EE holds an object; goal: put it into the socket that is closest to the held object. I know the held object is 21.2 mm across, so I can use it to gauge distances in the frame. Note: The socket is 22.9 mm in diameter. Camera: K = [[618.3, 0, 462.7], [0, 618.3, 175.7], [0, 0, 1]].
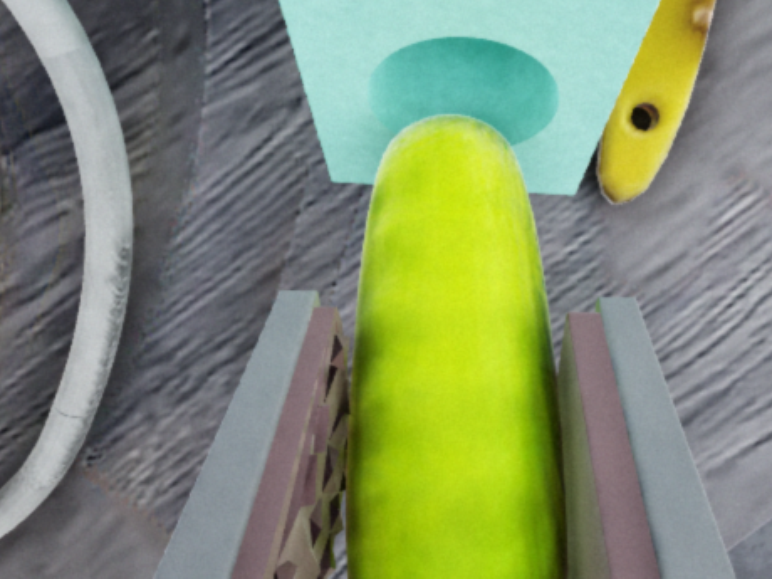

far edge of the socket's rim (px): (459, 152)
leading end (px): (448, 134)
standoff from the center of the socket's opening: 0.9 mm
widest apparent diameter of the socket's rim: 192 px
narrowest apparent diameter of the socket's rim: 115 px

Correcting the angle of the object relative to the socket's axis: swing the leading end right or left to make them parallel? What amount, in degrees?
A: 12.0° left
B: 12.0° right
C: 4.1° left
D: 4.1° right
D
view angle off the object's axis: 57.0°
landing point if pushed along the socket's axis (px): (448, 129)

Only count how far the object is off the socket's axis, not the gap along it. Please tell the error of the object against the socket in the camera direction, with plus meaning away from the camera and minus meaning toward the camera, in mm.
+5.9 mm
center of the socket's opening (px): (462, 102)
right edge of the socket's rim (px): (558, 107)
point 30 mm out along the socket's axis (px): (450, 355)
